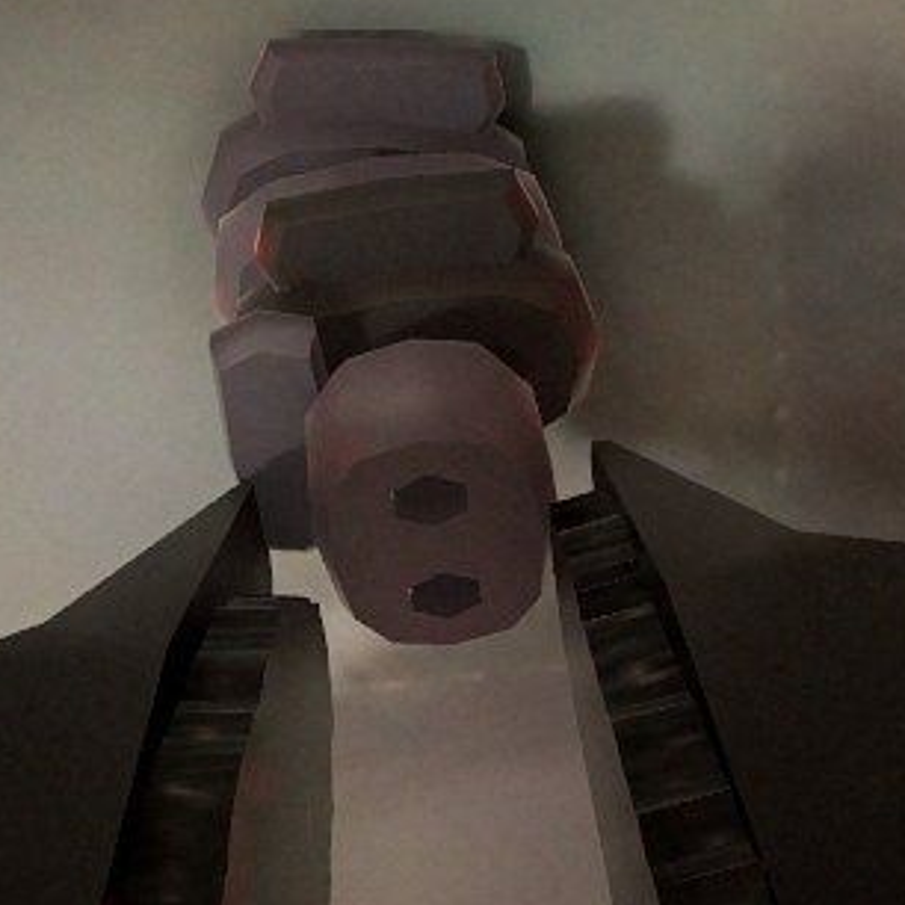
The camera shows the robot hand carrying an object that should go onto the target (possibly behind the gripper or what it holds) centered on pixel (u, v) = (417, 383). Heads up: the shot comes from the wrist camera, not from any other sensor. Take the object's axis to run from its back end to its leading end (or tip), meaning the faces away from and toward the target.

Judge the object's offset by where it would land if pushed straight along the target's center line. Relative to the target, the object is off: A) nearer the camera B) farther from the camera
B
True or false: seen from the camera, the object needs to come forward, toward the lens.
True
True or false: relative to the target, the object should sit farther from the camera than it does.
False
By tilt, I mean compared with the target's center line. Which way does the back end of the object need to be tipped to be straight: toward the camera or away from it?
The back end needs to be tipped toward the camera.
